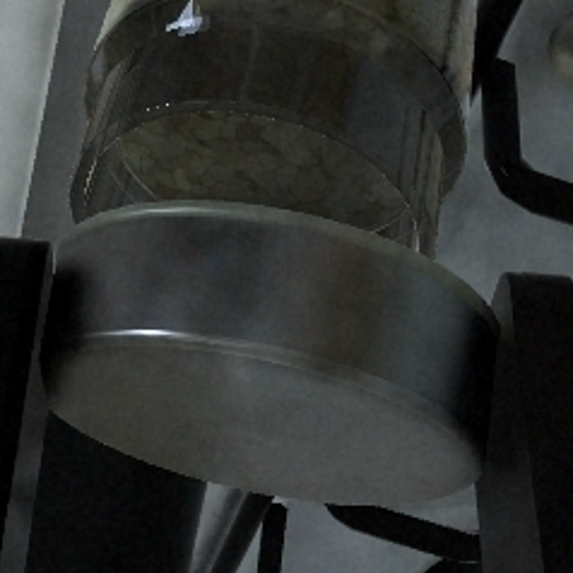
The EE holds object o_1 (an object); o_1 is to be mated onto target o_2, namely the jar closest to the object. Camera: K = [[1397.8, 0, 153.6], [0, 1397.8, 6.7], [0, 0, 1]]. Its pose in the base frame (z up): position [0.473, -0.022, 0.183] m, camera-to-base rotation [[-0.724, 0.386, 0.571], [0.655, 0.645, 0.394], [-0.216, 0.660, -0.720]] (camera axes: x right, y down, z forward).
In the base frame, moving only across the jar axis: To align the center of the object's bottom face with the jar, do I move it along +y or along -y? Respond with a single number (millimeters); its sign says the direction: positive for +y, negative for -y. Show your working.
Move right ≈ -4.1 mm, along [-0.69, 0.72, 0.00]
Move to the far side ≈ -2.8 mm, along [0.72, 0.69, 0.00]
y: -4.1 × 0.72 + -2.8 × 0.69 = -4.9 mm
=> -4.9

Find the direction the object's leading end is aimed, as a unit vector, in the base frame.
[-0.17, -0.18, -0.97]

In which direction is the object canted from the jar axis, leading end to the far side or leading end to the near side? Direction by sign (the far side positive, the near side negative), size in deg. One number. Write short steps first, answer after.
If it were straight, the object would be seen about 54° from end-on
It's seen about 68° from end-on
Its tail end leans 68 - 54 = 14° to the far side, so its leading end points to the near side
=> -14

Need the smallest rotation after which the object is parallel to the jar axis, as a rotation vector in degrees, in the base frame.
[10, -10, 0]

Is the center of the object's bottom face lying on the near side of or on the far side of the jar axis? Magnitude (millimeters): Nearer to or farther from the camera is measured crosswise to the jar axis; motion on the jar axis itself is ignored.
2.8 mm to the far side

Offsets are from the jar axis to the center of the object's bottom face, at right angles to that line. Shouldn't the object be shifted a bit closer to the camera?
Yes

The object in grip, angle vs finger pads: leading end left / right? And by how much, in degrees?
8° right

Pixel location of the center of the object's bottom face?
(273, 301)

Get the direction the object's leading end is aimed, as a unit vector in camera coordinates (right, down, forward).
[0.21, -0.82, 0.53]

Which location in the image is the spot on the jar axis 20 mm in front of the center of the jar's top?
(211, 398)

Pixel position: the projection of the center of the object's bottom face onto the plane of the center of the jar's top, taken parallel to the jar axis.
(282, 258)

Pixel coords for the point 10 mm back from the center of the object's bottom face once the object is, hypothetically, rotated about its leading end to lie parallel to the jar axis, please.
(257, 385)
